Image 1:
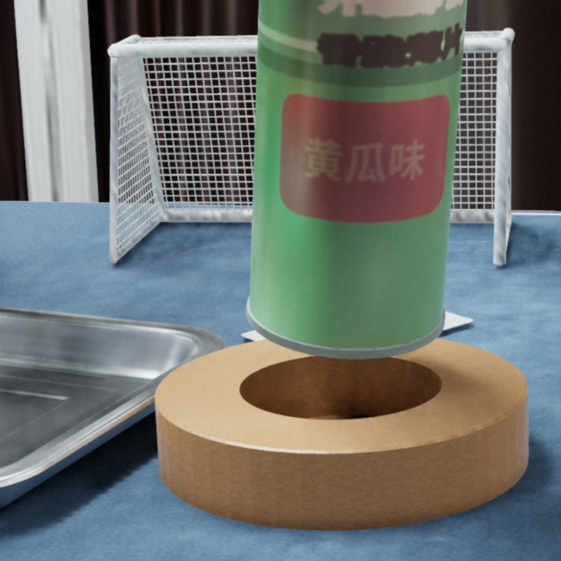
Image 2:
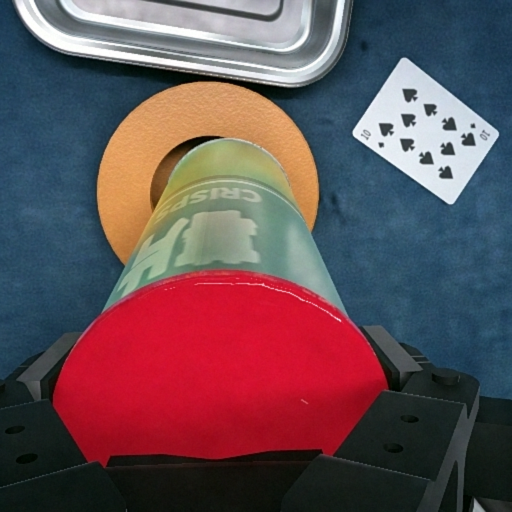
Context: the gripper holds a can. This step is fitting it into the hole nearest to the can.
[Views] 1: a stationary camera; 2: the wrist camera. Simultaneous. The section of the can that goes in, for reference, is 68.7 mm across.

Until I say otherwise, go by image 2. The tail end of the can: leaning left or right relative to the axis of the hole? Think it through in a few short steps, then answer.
Leading end at (228, 202)
50 mm back along its center line: (228, 228)
If it were straight, that would be at (240, 216)
The difference has a component of 11.8 px left
At about 2.17 px/mm, that's 11.8 / 2.17 = 5.4 mm
Its tail end leans asin(5.4 / 50) = 6° that way, so its leading end points right
Answer: Left

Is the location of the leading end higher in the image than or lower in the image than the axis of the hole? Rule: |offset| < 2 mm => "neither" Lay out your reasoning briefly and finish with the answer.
Leading end at (228, 202), hole at (211, 197)
Gap along the axis ≈ 22.6 mm
Pushed straight in, it lands at (224, 197)
Its miss has a component of 0.3 px down in the image
Scale that way ≈ 1.72 px/mm
Offset = 0.3 / 1.72 = 0.2 mm
Answer: neither

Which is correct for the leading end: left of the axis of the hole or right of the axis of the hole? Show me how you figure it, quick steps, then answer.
Leading end at (228, 202), hole at (211, 197)
Gap along the axis ≈ 22.6 mm
Pushed straight in, it lands at (224, 197)
Its miss has a component of 13.6 px right
Scale that way ≈ 1.72 px/mm
Offset = 13.6 / 1.72 = 7.9 mm
Answer: Right

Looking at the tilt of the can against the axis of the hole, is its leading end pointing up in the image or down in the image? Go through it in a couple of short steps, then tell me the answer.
Leading end at (228, 202)
50 mm back along its center line: (228, 228)
If it were straight, that would be at (240, 216)
The difference has a component of 12.4 px down in the image
At about 2.16 px/mm, that's 12.4 / 2.16 = 5.7 mm
Its tail end leans asin(5.7 / 50) = 7° that way, so its leading end points up in the image
Answer: Up
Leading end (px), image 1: (345, 316)
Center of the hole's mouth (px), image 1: (340, 385)
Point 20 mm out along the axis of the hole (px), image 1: (338, 329)
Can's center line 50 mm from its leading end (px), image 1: (352, 180)
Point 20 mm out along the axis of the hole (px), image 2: (213, 201)
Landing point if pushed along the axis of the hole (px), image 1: (347, 378)
